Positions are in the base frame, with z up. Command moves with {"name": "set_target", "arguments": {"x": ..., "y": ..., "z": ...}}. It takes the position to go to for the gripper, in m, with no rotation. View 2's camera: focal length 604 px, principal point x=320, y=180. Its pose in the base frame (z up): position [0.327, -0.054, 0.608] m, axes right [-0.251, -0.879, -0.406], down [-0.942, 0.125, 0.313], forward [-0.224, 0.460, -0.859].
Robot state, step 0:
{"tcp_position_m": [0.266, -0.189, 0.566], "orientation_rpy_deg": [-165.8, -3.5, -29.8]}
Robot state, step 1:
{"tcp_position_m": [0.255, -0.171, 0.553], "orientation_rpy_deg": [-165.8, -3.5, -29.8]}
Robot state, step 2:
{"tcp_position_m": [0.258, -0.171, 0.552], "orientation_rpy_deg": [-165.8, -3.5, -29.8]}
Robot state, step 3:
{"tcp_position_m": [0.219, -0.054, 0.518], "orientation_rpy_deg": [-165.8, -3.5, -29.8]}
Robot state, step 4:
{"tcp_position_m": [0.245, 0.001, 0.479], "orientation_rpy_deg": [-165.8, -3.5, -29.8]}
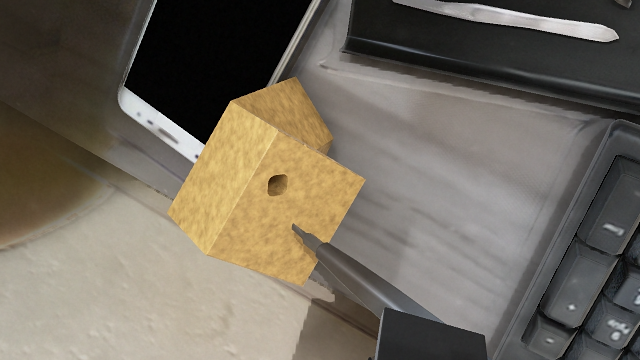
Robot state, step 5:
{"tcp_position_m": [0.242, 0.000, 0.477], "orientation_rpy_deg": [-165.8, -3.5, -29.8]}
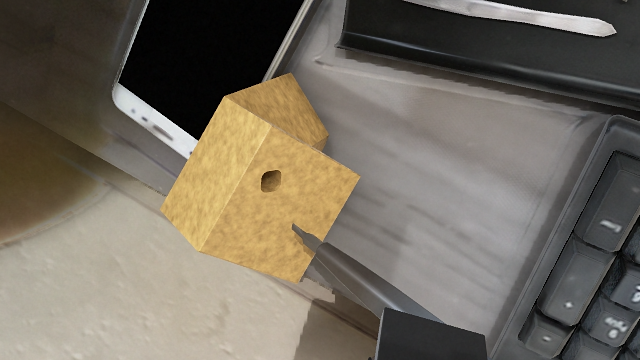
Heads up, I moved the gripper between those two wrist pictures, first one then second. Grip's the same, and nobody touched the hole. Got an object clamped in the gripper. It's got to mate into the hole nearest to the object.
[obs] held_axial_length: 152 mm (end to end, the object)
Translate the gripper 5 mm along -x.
{"name": "set_target", "arguments": {"x": 0.237, "y": 0.000, "z": 0.477}}
